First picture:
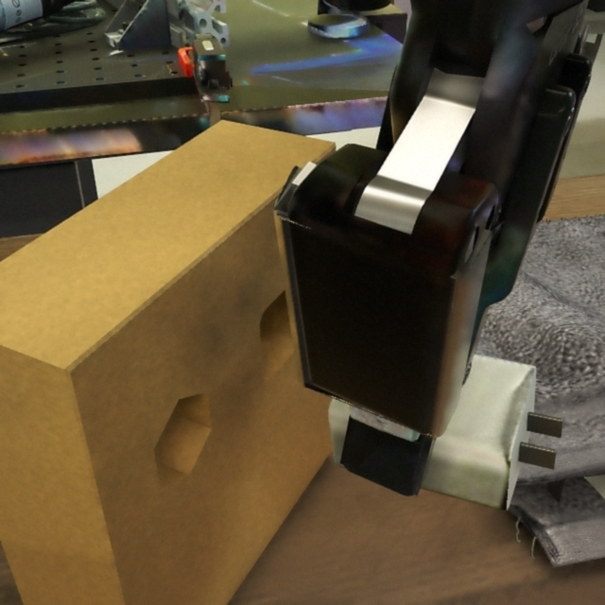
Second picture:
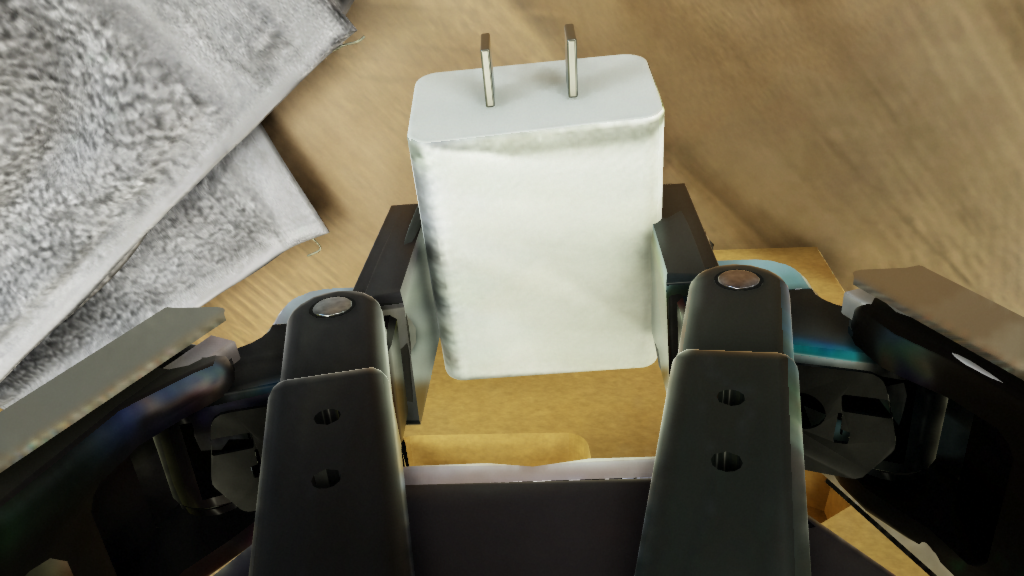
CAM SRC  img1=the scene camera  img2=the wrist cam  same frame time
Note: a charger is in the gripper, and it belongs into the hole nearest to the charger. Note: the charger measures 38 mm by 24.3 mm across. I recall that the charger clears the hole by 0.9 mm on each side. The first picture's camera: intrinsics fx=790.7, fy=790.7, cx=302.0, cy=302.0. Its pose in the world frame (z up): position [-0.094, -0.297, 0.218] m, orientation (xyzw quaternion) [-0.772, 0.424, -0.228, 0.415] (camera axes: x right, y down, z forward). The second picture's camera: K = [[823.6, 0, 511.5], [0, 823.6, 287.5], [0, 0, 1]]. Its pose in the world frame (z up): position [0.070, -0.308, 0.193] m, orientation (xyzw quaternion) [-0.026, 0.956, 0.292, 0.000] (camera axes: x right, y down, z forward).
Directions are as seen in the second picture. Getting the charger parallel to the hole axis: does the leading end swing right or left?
Left

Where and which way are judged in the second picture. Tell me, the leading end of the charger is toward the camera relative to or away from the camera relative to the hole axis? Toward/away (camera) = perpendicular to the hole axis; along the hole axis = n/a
Away

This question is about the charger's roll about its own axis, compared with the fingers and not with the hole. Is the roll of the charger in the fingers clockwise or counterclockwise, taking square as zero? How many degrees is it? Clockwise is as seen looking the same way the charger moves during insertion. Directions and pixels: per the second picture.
1.8 degrees counterclockwise
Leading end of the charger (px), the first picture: [351, 398]
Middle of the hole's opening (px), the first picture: [294, 316]
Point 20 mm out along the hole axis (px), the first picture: [355, 334]
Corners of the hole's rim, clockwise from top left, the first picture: [324, 248], [324, 316], [263, 388], [259, 316]
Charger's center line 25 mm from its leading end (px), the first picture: [436, 417]
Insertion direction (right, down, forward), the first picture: [-0.88, -0.26, 0.39]
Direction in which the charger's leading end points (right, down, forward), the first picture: [-0.91, -0.16, 0.39]
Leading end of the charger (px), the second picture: [548, 333]
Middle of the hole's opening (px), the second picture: [491, 481]
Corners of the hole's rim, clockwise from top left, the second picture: [394, 436], [589, 429], [603, 532], [378, 540]
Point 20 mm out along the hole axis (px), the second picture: [486, 401]
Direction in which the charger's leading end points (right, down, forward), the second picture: [0.09, 0.78, 0.62]
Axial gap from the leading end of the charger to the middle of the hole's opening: 24.7 mm
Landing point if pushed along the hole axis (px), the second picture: [549, 430]
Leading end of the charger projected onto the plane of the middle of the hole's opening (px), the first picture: [276, 373]

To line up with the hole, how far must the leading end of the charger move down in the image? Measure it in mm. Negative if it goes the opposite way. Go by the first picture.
-17.7

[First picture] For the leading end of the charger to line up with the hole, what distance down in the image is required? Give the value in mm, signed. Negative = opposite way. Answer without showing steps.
-17.7
